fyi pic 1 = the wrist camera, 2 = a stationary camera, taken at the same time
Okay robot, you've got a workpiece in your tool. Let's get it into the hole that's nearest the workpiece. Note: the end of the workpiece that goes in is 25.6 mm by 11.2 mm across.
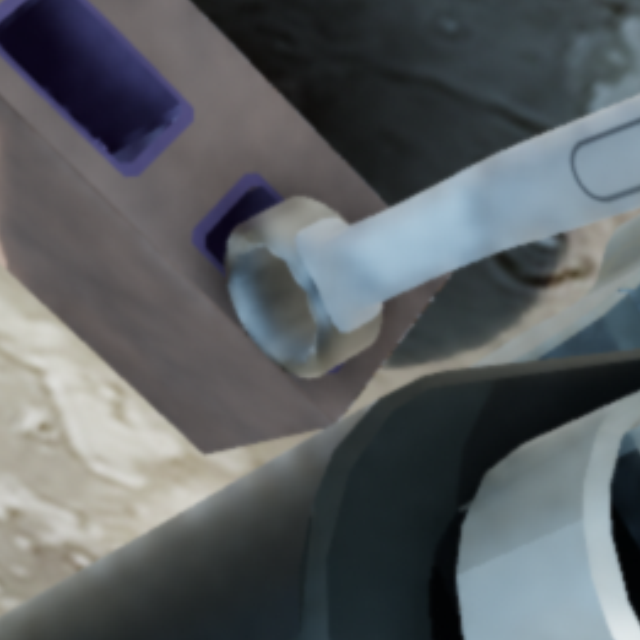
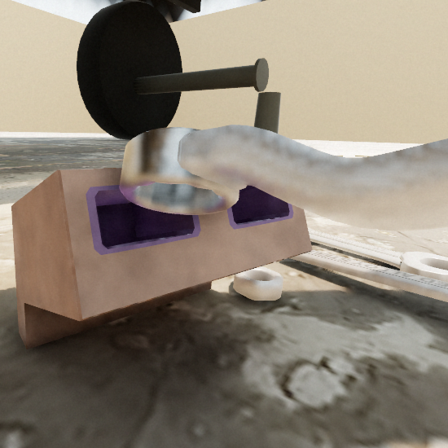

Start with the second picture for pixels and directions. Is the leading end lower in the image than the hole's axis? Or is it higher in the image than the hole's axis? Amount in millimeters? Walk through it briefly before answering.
Leading end at [147, 188], hole at [149, 213]
Gap along the axis ≈ 0.6 mm
Pushed straight in, it lands at [146, 189]
Its miss has a component of 24.5 px up in the image
Scale that way ≈ 3.95 px/mm
Offset = 24.5 / 3.95 = 6.2 mm
So: 6.2 mm higher

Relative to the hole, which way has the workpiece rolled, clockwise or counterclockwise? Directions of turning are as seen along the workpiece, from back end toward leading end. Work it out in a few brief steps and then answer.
Across its leading end, its midline runs from [145, 209] to [150, 168]
Matched to the hole, that would run from [151, 209] to [144, 167]
So it's rolled about 20° clockwise
So: clockwise

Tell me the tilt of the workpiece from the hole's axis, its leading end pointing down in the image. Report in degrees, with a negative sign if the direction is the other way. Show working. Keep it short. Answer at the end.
Leading end at [147, 188]
50 mm back along its center line: [360, 109]
If it were straight, that would be at [361, 108]
The difference has a component of 0.8 px down in the image
At about 7.83 px/mm, that's 0.8 / 7.83 = 0.1 mm
Its back end leans asin(0.1 / 50) = 0° that way
So: 0

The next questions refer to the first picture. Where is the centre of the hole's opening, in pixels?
[291, 272]

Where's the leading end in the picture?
[264, 299]

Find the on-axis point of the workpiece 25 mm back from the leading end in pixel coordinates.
[342, 272]

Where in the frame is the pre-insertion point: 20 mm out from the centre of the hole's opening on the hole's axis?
[352, 250]

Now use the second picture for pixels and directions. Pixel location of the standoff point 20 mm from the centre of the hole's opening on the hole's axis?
[203, 199]

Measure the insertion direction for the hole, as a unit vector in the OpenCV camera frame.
[-0.53, 0.16, 0.83]

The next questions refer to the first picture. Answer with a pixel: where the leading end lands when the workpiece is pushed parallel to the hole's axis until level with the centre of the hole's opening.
[263, 300]

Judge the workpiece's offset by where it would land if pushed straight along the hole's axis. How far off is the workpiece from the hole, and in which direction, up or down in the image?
2.5 mm down
